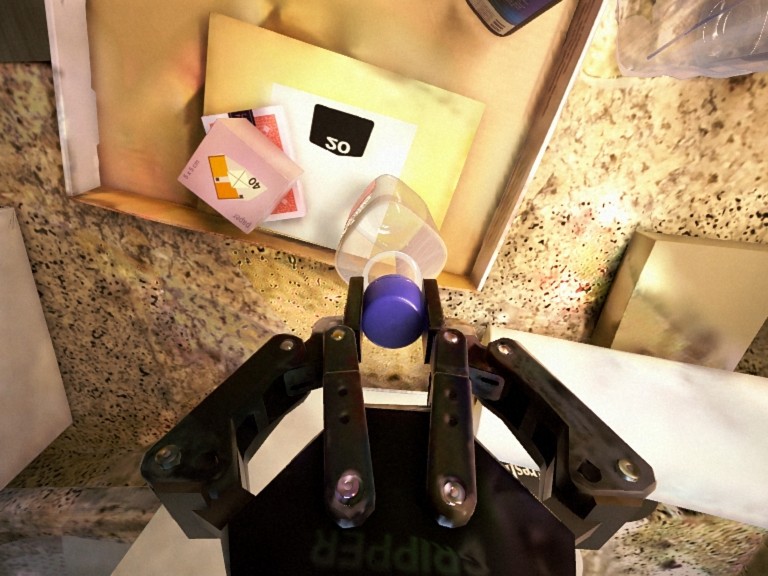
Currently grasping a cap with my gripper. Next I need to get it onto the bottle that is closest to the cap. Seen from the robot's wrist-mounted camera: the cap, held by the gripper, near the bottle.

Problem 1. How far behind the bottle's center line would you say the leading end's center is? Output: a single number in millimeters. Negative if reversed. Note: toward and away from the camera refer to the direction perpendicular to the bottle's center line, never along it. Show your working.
Leading end at [392, 299], bottle at [391, 293]
Gap along the axis ≈ 8.3 mm
Pushed straight on, it lands at [392, 292]
Its miss has a component of 1.5 px toward the viewer
Scale that way ≈ 1.74 px/mm
Offset = 1.5 / 1.74 = 0.9 mm
So: -0.9

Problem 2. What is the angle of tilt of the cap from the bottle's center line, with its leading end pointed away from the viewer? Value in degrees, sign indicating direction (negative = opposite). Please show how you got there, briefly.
If it were straight, the cap would be seen about 28° from end-on
It's seen about 31° from end-on
Its back end leans 31 - 28 = 3° away from the viewer, so its leading end points toward the viewer
So: -3

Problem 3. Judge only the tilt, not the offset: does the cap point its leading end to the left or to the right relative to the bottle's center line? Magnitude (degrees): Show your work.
Leading end at [392, 299]
20 mm back along its center line: [393, 322]
If it were straight, that would be at [393, 320]
The difference has a component of 0.6 px to the left
At about 2.26 px/mm, that's 0.6 / 2.26 = 0.3 mm
Its back end leans asin(0.3 / 20) = 1° that way, so its leading end points to the right
So: 1 degree right

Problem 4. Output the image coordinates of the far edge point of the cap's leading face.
[393, 324]

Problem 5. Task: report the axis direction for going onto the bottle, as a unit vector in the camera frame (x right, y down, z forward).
[0.00, -0.43, 0.90]

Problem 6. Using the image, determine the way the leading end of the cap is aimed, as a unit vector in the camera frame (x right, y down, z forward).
[0.01, -0.49, 0.87]

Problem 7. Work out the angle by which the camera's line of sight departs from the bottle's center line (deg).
27
